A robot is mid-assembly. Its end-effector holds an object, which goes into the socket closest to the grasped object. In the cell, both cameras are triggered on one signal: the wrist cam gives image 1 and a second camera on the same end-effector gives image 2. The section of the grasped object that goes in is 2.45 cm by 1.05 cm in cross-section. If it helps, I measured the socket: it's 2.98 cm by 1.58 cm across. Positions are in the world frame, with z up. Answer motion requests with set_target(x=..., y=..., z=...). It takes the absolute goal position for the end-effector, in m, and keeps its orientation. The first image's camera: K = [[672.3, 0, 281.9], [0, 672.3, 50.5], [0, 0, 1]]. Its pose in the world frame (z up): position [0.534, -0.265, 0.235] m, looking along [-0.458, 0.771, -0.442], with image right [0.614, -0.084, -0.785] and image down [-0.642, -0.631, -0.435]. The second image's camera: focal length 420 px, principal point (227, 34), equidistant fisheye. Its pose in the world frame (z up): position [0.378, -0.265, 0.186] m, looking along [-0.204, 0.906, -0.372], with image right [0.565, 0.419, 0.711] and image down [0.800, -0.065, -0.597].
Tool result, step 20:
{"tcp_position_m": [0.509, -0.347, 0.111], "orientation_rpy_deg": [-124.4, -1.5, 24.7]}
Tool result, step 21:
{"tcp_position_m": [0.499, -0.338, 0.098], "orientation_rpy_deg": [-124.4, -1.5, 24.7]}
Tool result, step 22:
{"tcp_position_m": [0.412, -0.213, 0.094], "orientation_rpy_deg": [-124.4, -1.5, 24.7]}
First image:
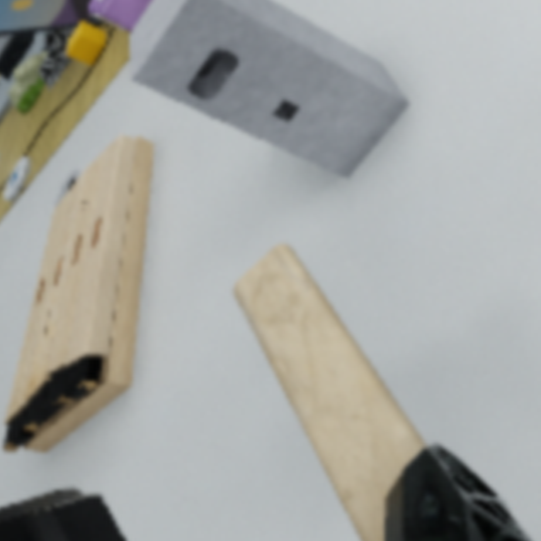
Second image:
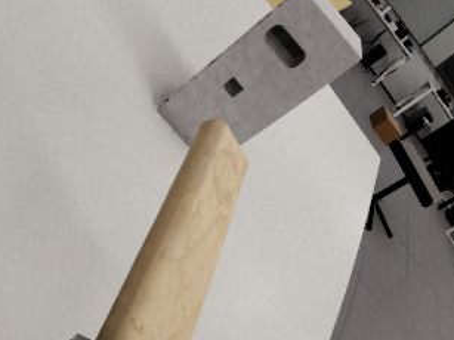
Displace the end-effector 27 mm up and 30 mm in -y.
set_target(x=0.412, y=-0.243, z=0.121)
